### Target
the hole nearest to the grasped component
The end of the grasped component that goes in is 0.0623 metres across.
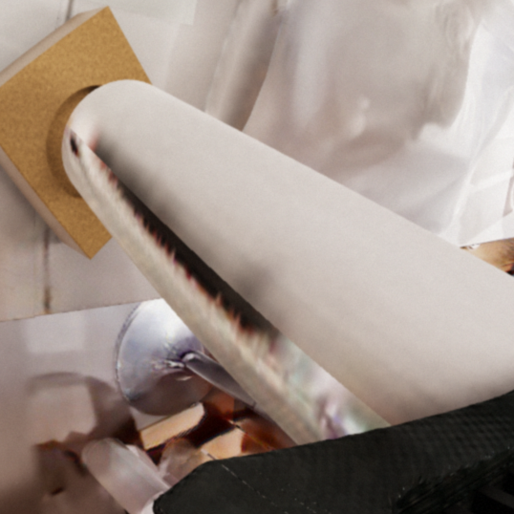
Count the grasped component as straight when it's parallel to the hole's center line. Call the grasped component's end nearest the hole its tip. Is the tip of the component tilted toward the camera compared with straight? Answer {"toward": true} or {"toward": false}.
{"toward": false}
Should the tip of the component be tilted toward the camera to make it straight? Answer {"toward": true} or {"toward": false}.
{"toward": true}
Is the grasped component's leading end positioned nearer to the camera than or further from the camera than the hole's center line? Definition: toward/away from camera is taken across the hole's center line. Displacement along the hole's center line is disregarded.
nearer
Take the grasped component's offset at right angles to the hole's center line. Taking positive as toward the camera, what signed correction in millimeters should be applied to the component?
-6.9 mm
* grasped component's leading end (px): (122, 142)
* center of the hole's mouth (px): (99, 144)
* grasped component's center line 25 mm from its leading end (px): (140, 158)
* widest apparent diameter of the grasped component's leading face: 128 px
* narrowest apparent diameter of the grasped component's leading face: 112 px
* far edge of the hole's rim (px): (148, 154)
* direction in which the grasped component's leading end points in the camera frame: [-0.67, -0.38, 0.64]
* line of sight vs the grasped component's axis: 26.1°
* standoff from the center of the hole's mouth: 37.6 mm
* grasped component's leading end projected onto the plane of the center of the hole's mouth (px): (90, 136)
